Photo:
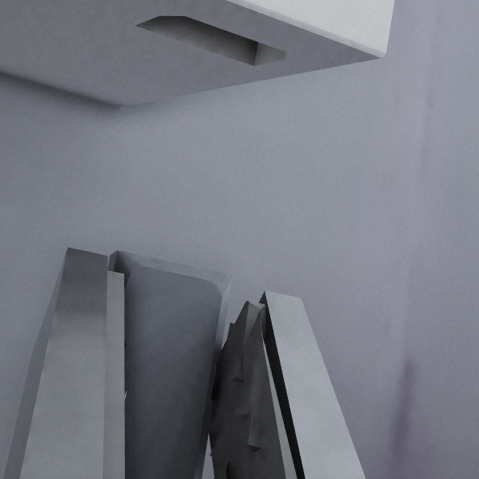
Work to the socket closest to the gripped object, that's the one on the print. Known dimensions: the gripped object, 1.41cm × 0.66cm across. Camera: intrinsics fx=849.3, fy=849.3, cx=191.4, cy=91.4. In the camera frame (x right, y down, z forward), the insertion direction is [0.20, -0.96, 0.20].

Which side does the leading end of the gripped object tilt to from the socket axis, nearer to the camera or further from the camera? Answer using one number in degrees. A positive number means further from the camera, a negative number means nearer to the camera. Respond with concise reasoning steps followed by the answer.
If it were straight, the gripped object would be seen about 90° from end-on
It's seen about 82° from end-on
Its tail end leans 90 - 82 = 8° nearer to the camera, so its leading end points further from the camera
Answer: +8

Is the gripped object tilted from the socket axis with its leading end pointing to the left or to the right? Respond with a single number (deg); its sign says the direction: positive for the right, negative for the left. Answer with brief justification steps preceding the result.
Leading end at (173, 264)
20 mm back along its center line: (140, 445)
If it were straight, that would be at (137, 440)
The difference has a component of 4.5 px to the right
At about 8.97 px/mm, that's 4.5 / 8.97 = 0.5 mm
Its tail end leans asin(0.5 / 20) = 1° that way, so its leading end points to the left
Answer: -1

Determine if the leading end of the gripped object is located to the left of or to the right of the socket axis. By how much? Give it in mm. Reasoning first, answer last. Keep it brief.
Leading end at (173, 264), socket at (216, 40)
Gap along the axis ≈ 27.2 mm
Pushed straight in, it lands at (217, 44)
Its miss has a component of 2.2 px to the right
Scale that way ≈ 8.11 px/mm
Offset = 2.2 / 8.11 = 0.3 mm
Answer: right, 0.3 mm

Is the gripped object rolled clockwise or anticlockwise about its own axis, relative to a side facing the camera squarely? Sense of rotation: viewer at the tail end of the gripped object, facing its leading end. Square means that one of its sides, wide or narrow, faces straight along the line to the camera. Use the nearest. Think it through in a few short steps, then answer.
Across its leading end, its midline runs from (115, 251) to (229, 276)
Square to the camera, that would run from (114, 253) to (231, 274)
So it's rolled about 13° clockwise
Answer: clockwise

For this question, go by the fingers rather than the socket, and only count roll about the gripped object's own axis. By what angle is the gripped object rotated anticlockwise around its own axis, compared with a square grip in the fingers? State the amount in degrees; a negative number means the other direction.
+1

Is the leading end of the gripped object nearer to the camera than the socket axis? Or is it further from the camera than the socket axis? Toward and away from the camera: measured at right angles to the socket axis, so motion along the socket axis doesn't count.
further

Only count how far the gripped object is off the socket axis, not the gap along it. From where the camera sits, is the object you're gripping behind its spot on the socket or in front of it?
Behind

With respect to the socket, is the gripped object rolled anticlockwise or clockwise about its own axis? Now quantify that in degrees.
anticlockwise, 14°

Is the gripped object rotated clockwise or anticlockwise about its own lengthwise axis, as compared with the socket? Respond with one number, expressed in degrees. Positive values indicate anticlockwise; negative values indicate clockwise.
+14
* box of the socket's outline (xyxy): [138, 15, 285, 65]
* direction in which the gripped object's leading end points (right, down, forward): [0.17, -0.93, 0.34]
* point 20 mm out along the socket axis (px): (183, 202)
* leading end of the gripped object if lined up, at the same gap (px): (170, 263)
